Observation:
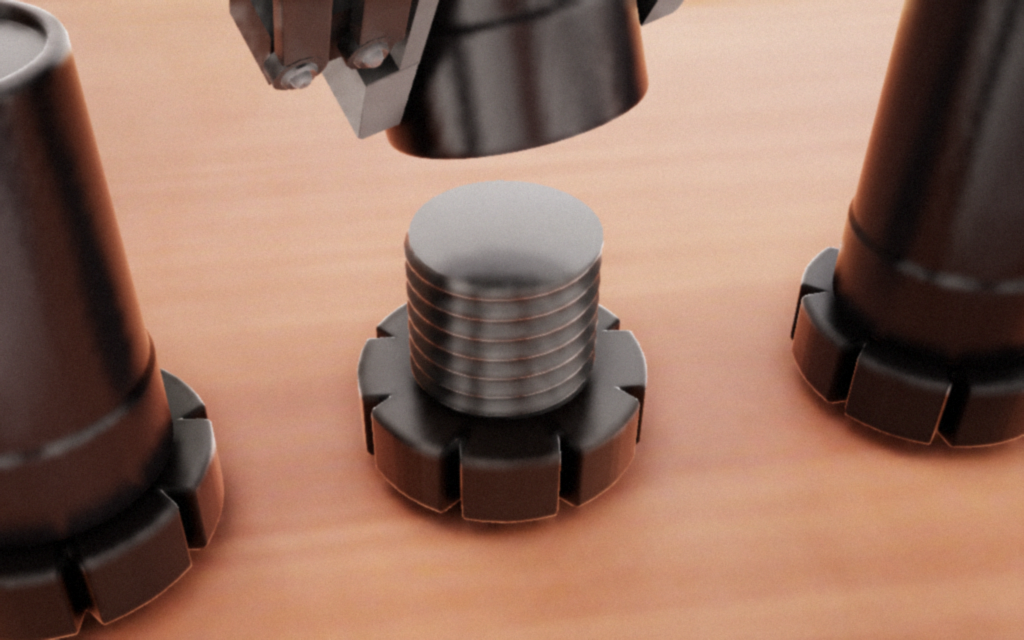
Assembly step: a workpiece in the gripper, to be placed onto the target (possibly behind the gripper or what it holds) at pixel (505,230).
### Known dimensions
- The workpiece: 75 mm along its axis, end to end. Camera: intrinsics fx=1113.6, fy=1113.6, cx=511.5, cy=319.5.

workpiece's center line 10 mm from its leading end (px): (504, 50)

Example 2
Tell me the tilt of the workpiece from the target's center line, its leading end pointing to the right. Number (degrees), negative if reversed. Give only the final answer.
12

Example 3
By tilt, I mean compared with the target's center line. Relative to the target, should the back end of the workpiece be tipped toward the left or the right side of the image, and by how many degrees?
Toward the right side, 12 degrees
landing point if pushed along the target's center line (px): (515, 237)
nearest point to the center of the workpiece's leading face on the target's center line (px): (506, 103)
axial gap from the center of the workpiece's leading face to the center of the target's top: 24.6 mm
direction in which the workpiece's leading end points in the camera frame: [0.20, 0.87, 0.45]

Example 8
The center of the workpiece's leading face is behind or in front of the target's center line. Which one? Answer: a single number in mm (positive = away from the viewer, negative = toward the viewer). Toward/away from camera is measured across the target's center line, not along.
-2.3
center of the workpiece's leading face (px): (517, 110)
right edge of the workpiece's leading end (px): (649, 83)
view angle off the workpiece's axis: 74°

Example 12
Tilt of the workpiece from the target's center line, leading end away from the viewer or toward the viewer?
toward

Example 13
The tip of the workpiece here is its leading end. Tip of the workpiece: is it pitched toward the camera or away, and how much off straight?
Toward, 10°
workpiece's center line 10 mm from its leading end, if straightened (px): (518, 52)
